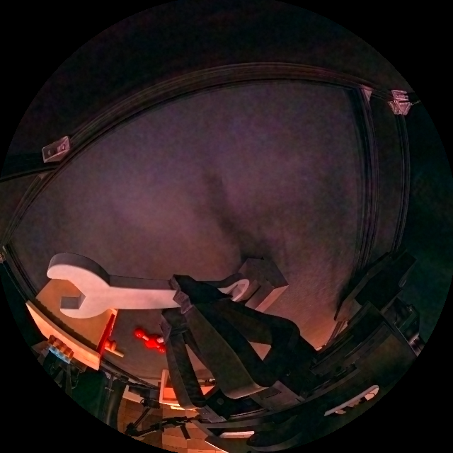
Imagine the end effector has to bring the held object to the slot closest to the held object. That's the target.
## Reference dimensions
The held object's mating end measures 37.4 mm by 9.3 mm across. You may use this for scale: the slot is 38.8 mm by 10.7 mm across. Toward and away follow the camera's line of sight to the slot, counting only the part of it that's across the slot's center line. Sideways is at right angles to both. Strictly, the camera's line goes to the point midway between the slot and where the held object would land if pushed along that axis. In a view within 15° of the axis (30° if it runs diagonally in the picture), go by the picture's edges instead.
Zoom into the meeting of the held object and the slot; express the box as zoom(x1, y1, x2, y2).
zoom(90, 180, 310, 400)
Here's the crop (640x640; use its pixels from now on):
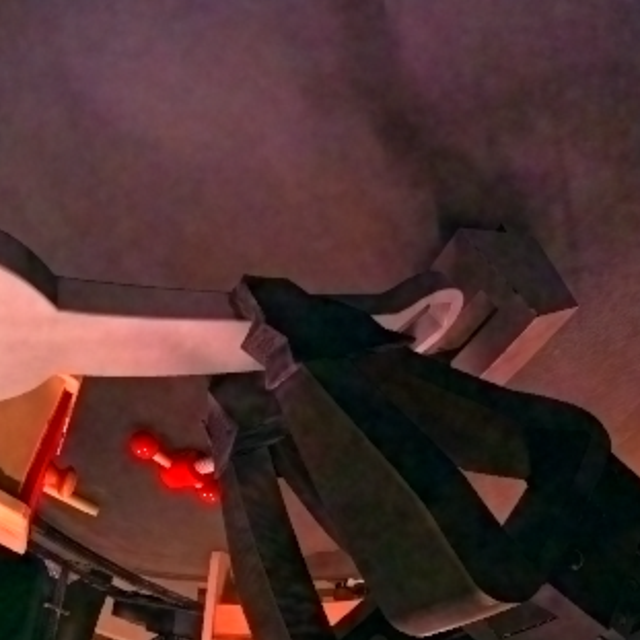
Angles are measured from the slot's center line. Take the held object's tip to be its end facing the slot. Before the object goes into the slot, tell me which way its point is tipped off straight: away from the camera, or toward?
Away
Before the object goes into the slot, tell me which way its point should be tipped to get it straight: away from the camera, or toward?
Toward
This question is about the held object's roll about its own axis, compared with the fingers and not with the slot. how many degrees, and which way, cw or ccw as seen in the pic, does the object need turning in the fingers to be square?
2.6° cw
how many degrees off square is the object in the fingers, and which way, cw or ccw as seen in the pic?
2.6° ccw
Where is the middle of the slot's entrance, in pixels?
[458, 334]
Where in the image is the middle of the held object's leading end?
[443, 316]
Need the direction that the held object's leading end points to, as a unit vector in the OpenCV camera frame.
[0.64, 0.23, 0.73]
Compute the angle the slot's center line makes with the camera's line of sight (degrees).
36.8 degrees
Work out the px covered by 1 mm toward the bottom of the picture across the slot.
2.6
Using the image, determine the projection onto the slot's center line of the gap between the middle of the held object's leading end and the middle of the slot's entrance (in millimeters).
7 mm
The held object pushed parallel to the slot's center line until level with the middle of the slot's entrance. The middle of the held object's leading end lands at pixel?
[455, 315]
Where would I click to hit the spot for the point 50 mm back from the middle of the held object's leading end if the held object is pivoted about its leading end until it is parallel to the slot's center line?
[335, 327]
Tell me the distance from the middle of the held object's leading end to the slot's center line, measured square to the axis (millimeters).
8 mm
